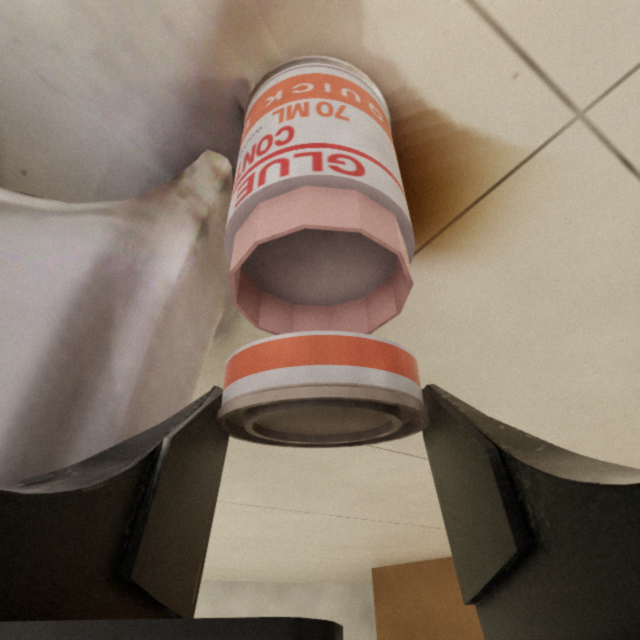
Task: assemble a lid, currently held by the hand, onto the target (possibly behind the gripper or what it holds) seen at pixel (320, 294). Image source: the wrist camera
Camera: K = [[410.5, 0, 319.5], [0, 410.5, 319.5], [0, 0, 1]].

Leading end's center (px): [322, 372]
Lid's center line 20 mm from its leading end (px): [323, 428]
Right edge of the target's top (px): [412, 292]
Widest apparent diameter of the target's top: 183 px
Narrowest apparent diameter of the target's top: 118 px
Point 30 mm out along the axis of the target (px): [322, 373]
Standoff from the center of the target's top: 16.5 mm
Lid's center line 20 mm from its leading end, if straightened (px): [323, 425]
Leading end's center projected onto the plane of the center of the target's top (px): [321, 334]
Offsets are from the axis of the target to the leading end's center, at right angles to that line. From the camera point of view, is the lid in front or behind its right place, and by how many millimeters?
Behind, 23.9 mm
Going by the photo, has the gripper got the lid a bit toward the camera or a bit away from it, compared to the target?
A bit away from the camera, 23.9 mm.
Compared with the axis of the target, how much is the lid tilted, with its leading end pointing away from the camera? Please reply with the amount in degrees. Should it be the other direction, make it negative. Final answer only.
-8
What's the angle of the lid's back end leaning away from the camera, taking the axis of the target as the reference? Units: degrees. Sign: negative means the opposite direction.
8
